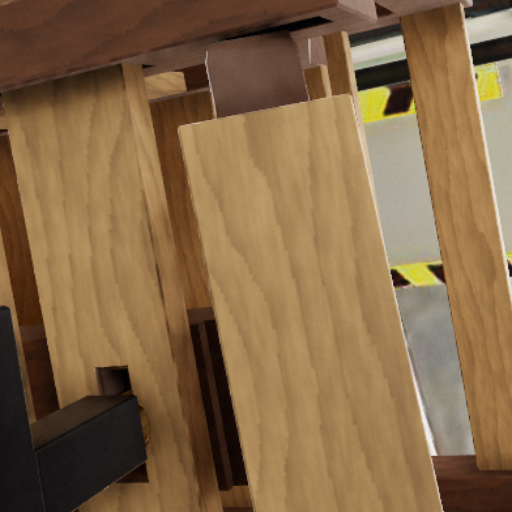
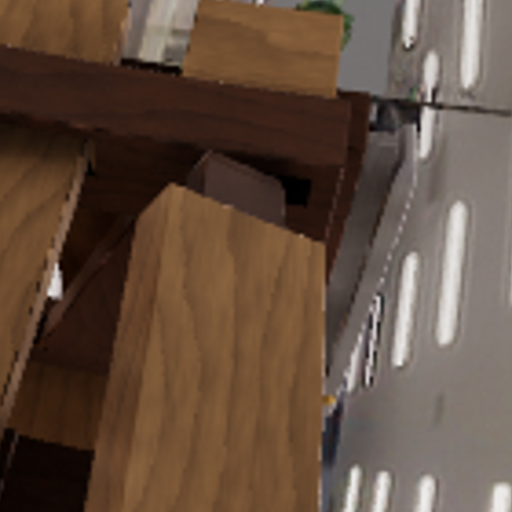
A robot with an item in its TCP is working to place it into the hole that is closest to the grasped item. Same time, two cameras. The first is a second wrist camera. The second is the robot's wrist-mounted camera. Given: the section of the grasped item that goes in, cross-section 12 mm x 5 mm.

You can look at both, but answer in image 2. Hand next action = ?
Tilt the item's back end 4° left and 5° away from the camera, pivoting on its leading end. Turn it 26° counterclockwise, as seen from its back end. Move the item 2.0 mm right and 4.4 mm away from the camera. Then guide it straight in.
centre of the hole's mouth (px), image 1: x=271, y=32
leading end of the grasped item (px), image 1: x=247, y=40
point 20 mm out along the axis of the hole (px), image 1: x=297, y=177
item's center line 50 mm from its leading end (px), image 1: x=328, y=423
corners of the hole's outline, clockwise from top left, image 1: x=214, y=42, x=315, y=17, x=328, y=22, x=232, y=45
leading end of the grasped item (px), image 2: x=238, y=171
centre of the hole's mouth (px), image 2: x=250, y=185
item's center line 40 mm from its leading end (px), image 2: x=211, y=443
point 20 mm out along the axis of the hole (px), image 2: x=227, y=313
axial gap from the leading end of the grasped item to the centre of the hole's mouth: 1.0 mm
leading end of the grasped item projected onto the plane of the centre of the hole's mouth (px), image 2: x=239, y=164
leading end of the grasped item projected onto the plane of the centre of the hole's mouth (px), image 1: x=246, y=32
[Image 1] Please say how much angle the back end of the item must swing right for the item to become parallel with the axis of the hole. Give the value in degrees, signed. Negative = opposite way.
-2
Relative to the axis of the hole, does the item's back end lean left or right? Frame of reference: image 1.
right
